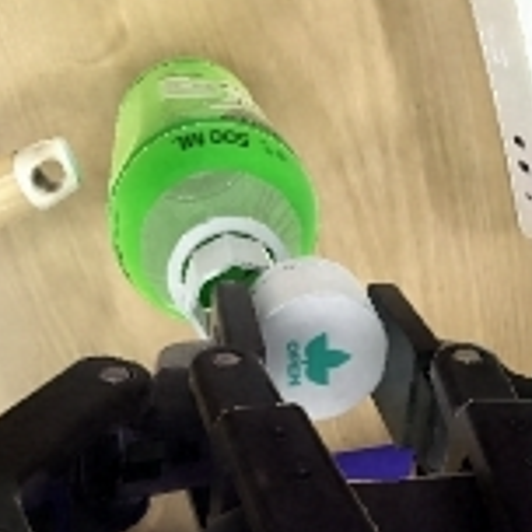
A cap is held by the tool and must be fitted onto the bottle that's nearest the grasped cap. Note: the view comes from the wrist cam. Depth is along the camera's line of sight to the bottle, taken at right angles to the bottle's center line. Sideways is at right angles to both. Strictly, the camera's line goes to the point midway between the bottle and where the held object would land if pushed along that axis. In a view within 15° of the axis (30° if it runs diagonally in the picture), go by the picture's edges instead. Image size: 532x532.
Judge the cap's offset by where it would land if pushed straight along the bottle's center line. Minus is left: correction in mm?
-13.4 mm
